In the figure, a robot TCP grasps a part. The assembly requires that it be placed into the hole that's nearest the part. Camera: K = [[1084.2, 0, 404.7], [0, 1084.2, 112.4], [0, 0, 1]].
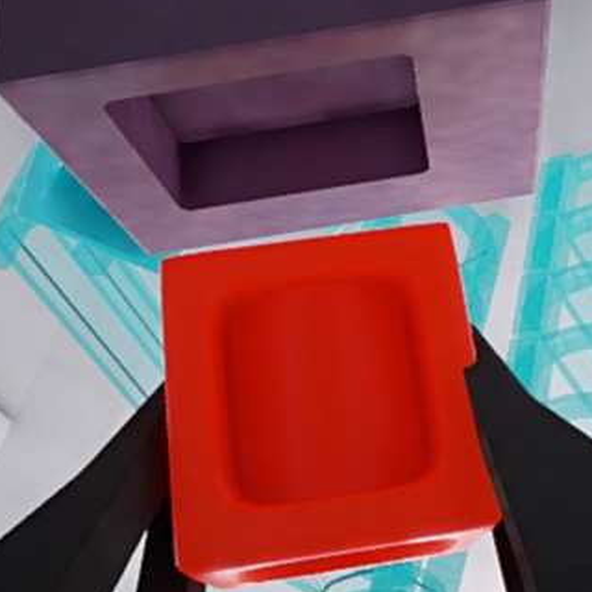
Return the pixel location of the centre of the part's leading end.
(310, 279)

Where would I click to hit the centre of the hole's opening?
(283, 141)

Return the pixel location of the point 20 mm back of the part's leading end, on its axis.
(325, 399)

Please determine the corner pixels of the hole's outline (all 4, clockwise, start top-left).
(98, 102), (412, 51), (430, 172), (182, 212)

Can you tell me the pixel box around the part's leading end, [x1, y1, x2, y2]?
[156, 215, 451, 331]

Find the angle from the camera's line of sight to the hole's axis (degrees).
64.9

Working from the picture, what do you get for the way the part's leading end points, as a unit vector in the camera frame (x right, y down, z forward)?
[-0.15, -0.89, 0.43]

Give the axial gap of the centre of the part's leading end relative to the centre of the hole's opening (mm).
24.7

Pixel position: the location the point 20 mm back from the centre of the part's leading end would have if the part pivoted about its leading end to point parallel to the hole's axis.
(323, 399)

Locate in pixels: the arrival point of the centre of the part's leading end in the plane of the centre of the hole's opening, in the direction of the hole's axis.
(296, 145)

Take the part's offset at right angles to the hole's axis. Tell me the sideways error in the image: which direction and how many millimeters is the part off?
Right, 2.2 mm

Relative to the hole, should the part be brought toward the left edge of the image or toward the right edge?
It should be brought toward the left edge.

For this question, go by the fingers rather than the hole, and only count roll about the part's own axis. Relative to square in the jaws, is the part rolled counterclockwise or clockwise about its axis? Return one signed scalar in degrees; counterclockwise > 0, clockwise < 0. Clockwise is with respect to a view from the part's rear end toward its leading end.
-7.3

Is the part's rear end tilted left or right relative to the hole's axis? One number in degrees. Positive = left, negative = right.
-0.7

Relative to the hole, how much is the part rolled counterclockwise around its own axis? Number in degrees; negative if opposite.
-7.3

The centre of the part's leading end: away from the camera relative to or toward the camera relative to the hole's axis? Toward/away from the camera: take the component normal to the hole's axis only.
Away
